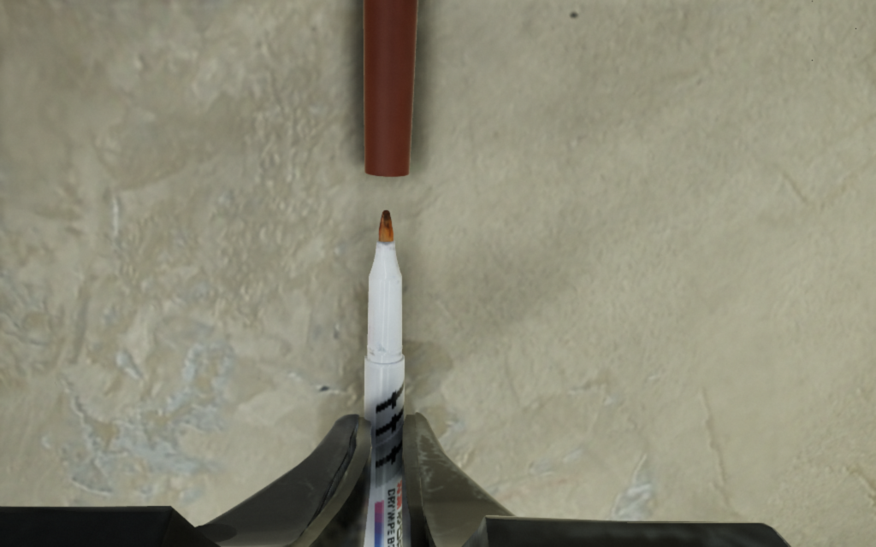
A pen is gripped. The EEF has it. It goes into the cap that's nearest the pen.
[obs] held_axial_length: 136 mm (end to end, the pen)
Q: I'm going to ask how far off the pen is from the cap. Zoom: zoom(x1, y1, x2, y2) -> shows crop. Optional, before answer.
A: zoom(300, 140, 480, 320)
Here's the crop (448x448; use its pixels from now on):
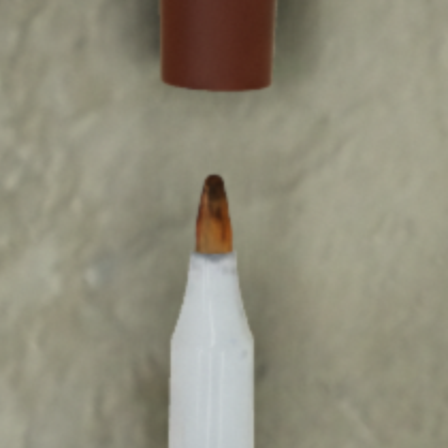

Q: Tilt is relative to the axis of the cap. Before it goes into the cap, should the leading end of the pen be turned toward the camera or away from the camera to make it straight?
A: toward

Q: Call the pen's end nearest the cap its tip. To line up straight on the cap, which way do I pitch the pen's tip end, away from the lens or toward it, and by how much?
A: Toward the lens, 6.3°

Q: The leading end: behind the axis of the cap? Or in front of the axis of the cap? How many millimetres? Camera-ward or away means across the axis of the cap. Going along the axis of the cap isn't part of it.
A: In front, 7 mm

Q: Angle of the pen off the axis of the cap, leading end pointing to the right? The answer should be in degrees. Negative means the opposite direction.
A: -0.7
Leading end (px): (213, 174)
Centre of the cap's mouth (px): (216, 82)
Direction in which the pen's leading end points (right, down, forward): [0.03, -0.97, -0.22]

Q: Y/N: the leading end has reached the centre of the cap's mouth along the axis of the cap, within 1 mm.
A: No
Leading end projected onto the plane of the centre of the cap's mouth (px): (215, 95)
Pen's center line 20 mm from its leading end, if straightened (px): (209, 374)
